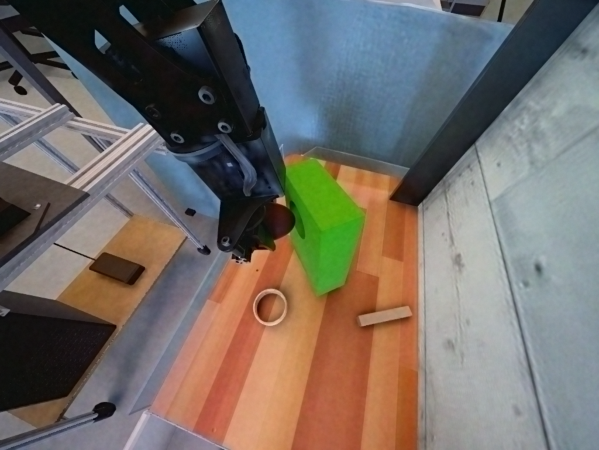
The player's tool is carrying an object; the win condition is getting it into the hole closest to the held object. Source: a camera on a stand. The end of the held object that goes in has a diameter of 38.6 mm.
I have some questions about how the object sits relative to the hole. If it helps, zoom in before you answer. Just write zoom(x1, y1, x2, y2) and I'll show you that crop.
zoom(230, 170, 330, 270)
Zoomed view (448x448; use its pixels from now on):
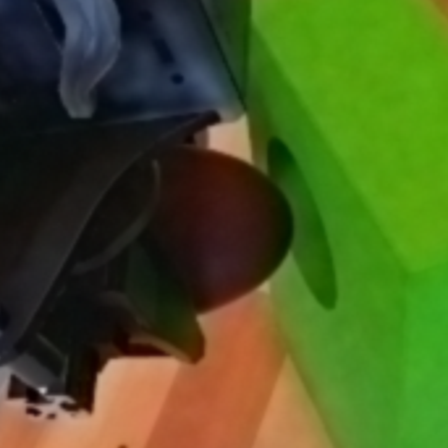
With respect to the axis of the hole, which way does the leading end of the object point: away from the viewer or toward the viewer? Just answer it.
Toward
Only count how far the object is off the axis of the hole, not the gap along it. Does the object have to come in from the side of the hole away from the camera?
No
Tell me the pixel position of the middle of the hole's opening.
[300, 224]
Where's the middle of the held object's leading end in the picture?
[294, 221]
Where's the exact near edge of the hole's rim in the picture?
[321, 217]
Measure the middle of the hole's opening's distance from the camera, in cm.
20.1 cm
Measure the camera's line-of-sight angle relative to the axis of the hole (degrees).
77.5°
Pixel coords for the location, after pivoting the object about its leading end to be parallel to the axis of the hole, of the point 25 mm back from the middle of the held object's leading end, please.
[183, 258]
